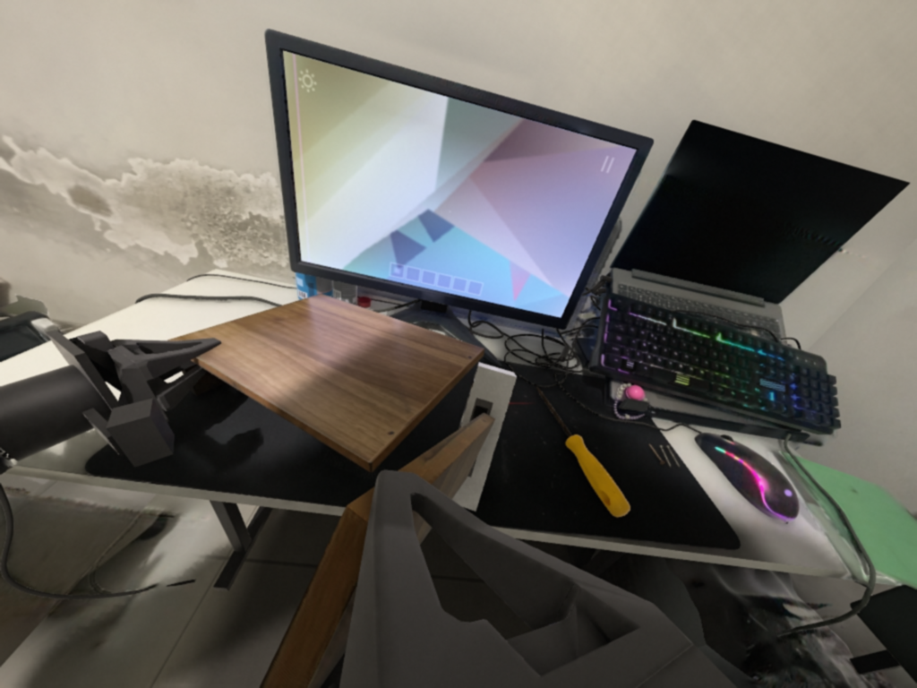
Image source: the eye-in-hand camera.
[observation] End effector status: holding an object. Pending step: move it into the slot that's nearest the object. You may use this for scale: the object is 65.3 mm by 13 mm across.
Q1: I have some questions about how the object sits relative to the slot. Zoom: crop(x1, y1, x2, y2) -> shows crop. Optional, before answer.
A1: crop(200, 198, 690, 688)
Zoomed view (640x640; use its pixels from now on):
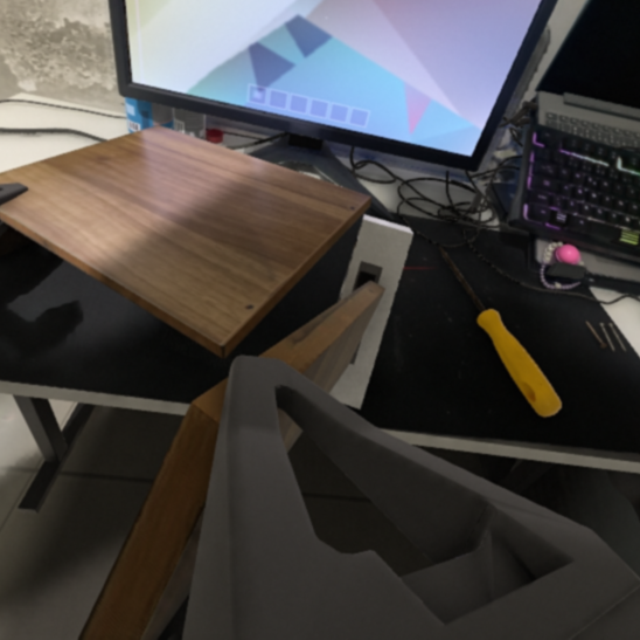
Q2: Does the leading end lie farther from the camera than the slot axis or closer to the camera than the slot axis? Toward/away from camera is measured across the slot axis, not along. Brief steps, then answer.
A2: Leading end at (358, 323), slot at (357, 313)
Gap along the axis ≈ 14.9 mm
Pushed straight in, it lands at (359, 315)
Its miss has a component of 1.8 px farther from the camera
Scale that way ≈ 1.25 px/mm
Offset = 1.8 / 1.25 = 1.4 mm
Answer: farther
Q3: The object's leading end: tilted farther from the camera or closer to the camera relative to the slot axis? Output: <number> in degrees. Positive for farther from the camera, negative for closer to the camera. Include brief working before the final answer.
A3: Leading end at (358, 323)
50 mm back along its center line: (341, 342)
If it were straight, that would be at (355, 358)
The difference has a component of 11.7 px closer to the camera
At about 1.58 px/mm, that's 11.7 / 1.58 = 7.4 mm
Its rear end leans asin(7.4 / 50) = 9° that way, so its leading end points farther from the camera
Answer: +9
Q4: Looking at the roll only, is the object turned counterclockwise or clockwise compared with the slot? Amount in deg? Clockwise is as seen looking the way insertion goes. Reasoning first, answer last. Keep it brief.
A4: Across its leading end, its midline runs from (351, 318) to (366, 328)
Matched to the slot, that would run from (350, 320) to (367, 326)
So it's rolled about 9° clockwise
Answer: 9° clockwise
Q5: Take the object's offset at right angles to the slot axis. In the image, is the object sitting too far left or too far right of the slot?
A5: Right
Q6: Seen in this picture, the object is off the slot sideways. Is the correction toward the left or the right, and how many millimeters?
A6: Toward the left, 2.0 mm
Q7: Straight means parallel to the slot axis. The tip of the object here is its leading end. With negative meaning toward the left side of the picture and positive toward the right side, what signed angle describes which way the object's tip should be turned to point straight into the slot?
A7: -11°
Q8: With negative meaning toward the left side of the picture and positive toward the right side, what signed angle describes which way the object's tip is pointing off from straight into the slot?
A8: +11°
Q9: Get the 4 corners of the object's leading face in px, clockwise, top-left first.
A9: (370, 279), (386, 288), (347, 367), (332, 357)
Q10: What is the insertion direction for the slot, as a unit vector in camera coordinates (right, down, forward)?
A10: [0.10, -0.07, 0.99]
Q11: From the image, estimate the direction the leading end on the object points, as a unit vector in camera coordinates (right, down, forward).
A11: [0.27, 0.10, 0.96]
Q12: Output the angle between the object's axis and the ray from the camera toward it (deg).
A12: 18
